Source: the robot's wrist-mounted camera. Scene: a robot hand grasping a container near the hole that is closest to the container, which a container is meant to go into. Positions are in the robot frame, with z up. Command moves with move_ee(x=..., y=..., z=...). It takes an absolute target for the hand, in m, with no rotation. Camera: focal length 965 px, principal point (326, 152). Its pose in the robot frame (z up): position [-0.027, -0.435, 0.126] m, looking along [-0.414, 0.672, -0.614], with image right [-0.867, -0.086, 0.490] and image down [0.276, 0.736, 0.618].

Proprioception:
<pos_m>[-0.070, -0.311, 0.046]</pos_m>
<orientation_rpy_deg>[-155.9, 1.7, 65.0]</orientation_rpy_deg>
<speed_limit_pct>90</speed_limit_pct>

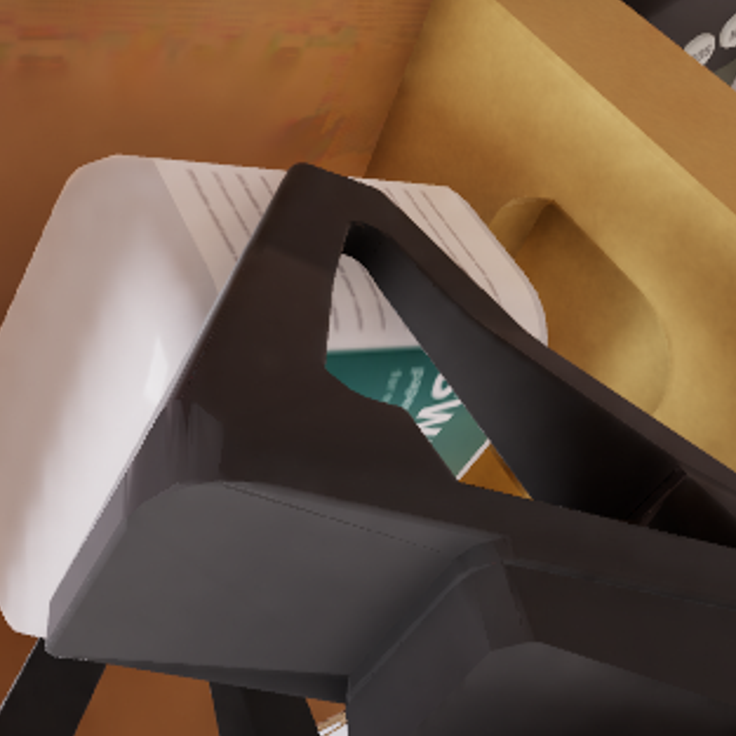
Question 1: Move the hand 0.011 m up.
move_ee(x=-0.070, y=-0.311, z=0.057)

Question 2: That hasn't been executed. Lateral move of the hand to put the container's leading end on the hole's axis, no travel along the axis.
move_ee(x=-0.070, y=-0.312, z=0.055)
